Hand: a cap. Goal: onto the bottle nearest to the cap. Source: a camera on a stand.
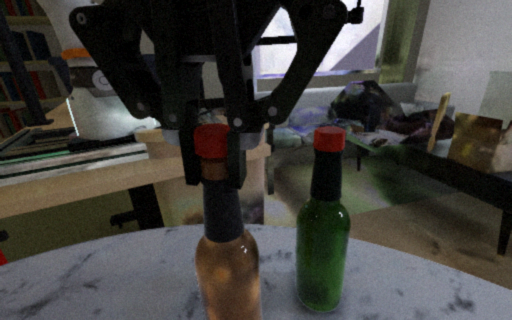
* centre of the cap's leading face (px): (214, 149)
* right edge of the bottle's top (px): (232, 155)
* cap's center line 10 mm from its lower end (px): (213, 135)
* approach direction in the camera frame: [0.04, 0.92, 0.38]
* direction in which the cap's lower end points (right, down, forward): [0.00, 0.88, 0.47]
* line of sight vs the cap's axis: 65°
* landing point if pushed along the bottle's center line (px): (215, 156)
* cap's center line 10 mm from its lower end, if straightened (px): (213, 134)
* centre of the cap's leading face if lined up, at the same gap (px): (215, 150)
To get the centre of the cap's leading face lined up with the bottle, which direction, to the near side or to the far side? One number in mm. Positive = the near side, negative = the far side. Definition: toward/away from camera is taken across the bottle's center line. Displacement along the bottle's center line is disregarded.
1.7
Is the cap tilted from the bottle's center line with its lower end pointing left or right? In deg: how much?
1° left
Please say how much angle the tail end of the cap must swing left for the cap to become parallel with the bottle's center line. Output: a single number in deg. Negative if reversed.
1
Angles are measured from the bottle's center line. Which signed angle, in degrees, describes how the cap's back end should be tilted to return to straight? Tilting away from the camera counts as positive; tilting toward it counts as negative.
+6°
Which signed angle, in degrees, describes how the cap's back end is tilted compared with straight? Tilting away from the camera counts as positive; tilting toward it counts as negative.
-6°
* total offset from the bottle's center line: 1.8 mm
